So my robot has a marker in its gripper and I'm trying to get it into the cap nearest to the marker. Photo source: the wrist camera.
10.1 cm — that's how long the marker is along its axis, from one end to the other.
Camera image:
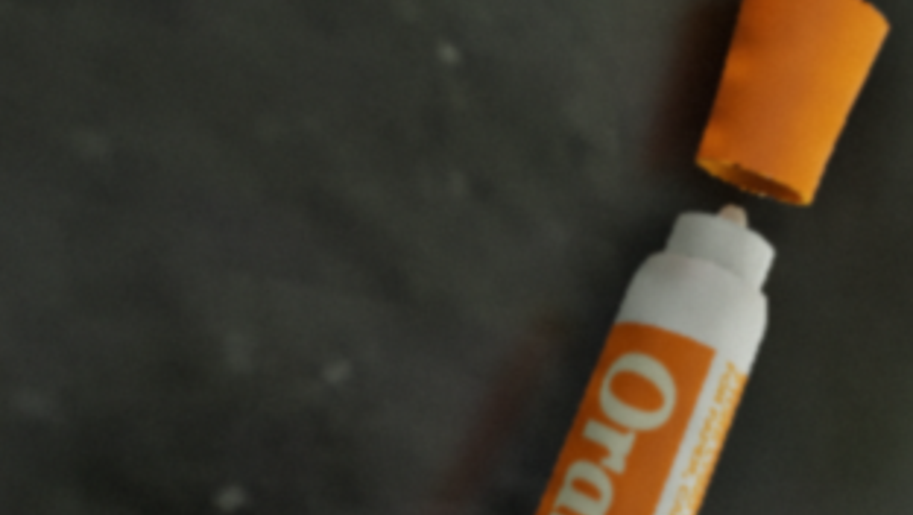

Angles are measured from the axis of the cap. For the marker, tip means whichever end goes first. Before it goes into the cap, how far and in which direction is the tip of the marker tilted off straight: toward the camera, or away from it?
12° away from the camera
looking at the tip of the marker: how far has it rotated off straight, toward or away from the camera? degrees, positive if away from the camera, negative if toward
+12°
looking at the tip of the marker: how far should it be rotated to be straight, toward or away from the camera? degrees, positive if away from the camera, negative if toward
-12°
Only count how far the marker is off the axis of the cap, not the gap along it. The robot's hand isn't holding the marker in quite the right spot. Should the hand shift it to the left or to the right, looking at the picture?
It should shift it to the right.
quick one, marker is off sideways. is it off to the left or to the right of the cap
to the left
